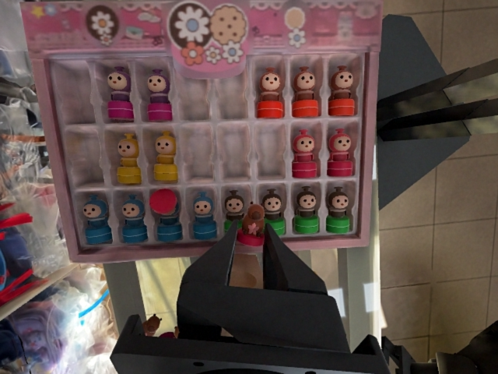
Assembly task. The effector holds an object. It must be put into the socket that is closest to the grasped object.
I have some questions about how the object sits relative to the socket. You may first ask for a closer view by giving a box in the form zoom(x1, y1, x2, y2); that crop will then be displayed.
zoom(150, 170, 300, 320)
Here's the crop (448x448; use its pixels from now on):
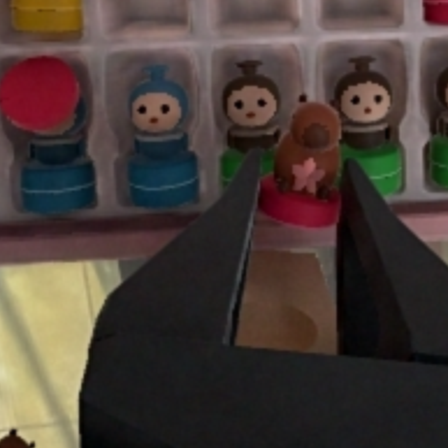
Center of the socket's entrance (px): [270, 326]
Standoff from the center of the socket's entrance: 35.8 mm
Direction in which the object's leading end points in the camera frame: [-0.19, 0.97, 0.17]
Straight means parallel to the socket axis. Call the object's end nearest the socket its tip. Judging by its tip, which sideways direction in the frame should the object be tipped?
Right
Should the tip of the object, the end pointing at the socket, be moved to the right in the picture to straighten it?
Yes
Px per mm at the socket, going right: 3.6
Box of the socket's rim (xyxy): [223, 301, 318, 356]
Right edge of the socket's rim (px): [318, 333]
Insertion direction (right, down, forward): [-0.12, 0.98, 0.15]
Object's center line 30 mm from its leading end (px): [319, 101]
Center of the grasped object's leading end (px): [296, 209]
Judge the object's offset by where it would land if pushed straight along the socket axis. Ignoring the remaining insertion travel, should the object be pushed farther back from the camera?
Yes.
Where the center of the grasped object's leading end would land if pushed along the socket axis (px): [280, 333]
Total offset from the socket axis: 3.8 mm
